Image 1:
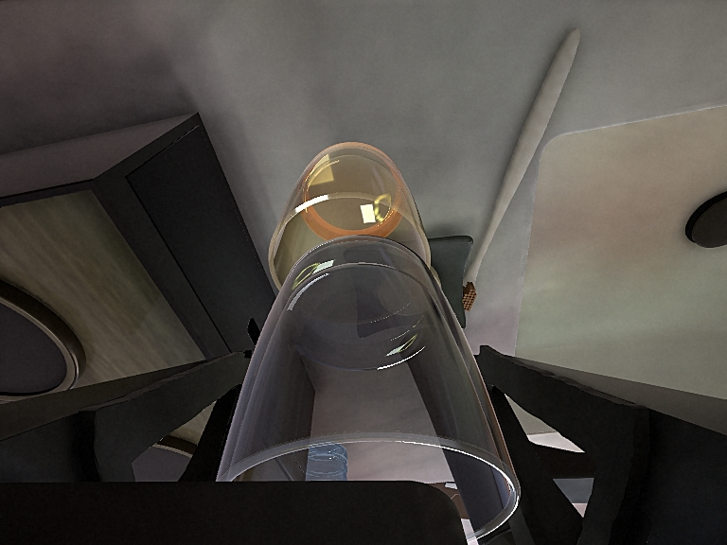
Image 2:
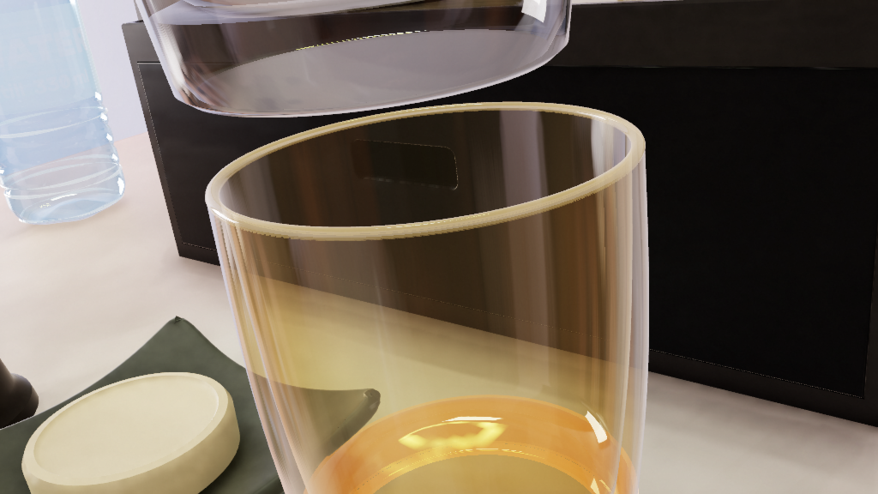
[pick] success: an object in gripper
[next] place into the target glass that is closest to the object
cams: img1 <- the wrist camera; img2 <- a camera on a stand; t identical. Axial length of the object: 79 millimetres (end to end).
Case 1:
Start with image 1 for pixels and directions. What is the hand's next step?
Move the object 4.6 mm left and 4.3 mm towards the camera. Then push it straight in.
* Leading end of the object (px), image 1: (360, 297)
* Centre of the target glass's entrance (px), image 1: (349, 268)
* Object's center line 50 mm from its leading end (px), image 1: (363, 405)
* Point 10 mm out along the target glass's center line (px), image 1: (349, 282)
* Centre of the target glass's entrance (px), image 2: (423, 152)
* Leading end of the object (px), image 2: (373, 68)
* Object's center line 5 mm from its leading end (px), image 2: (368, 36)
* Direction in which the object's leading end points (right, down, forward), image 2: [0.12, 0.91, 0.39]
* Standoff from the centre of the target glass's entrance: 14.6 mm
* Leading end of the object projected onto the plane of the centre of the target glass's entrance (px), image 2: (386, 156)
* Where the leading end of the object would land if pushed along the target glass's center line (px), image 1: (360, 275)
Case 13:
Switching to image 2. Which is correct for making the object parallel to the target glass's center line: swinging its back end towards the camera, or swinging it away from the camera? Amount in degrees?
Away, 1°
